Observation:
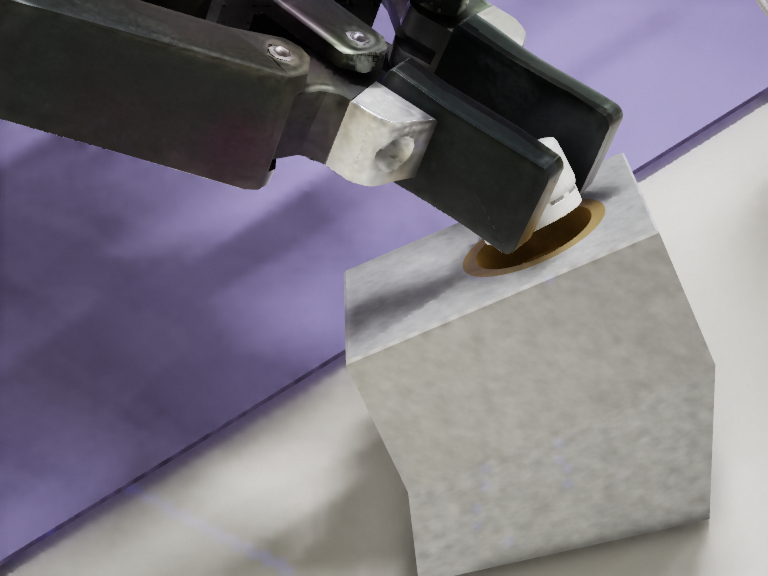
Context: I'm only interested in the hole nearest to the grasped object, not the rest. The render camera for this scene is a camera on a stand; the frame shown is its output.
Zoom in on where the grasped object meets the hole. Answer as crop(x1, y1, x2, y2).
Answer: crop(390, 120, 630, 360)
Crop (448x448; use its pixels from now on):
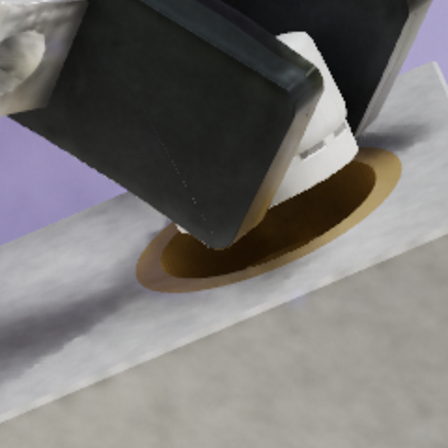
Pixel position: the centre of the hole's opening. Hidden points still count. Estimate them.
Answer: [267, 218]
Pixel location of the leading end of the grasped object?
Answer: [268, 190]
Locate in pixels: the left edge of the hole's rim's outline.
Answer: [161, 266]
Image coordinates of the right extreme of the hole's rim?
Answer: [374, 171]
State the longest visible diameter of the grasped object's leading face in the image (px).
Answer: 196
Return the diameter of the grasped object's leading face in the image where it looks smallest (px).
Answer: 34
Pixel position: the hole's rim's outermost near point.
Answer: [283, 255]
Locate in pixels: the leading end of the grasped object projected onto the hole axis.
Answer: [258, 198]
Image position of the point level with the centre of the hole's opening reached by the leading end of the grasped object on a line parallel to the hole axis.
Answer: [277, 210]
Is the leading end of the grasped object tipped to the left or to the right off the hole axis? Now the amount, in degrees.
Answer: 1° right
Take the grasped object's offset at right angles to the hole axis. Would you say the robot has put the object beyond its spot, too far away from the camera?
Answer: Yes
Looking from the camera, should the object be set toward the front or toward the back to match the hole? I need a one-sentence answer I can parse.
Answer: It should be set toward the front.
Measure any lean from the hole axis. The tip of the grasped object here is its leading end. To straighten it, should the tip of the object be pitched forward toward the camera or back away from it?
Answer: The tip should be pitched back away from the camera.
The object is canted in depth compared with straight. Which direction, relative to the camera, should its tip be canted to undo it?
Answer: Away from the camera
